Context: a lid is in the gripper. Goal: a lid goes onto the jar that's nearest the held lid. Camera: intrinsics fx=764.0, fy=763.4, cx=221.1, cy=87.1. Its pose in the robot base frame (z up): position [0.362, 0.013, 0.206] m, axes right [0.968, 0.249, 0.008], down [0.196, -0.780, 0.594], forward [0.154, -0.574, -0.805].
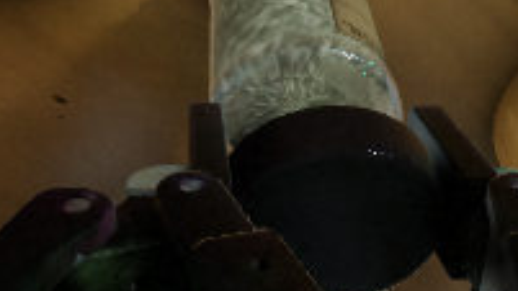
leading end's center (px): [324, 187]
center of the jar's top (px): [305, 132]
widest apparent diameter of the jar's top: 197 px
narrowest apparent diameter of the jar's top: 150 px
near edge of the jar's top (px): [291, 52]
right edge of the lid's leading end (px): [432, 171]
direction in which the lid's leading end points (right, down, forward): [-0.03, -0.61, 0.79]
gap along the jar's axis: 15.7 mm
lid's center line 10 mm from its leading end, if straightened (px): [330, 223]
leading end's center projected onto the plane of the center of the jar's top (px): [316, 138]
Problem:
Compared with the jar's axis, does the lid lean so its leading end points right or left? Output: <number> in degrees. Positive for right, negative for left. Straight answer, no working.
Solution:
-1
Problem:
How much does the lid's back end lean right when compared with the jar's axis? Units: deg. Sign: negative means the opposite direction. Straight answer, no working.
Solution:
1
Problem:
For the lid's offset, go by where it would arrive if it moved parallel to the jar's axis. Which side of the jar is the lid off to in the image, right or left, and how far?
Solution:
Right, 2.3 mm
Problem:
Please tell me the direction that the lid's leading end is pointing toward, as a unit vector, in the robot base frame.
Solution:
[-0.03, 0.01, -1.00]
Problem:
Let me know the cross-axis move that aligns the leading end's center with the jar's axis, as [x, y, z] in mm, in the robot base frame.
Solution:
[-3.1, 1.2, 0.0]
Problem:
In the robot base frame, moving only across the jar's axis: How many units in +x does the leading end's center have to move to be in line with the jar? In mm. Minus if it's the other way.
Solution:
-3.1
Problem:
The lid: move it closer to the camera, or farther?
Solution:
Closer
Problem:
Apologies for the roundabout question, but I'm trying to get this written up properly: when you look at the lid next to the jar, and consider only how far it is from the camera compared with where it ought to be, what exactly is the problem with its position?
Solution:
It's too far from the camera
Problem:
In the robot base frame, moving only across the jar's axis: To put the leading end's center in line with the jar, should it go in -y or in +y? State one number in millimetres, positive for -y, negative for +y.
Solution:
-1.2
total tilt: 2 degrees
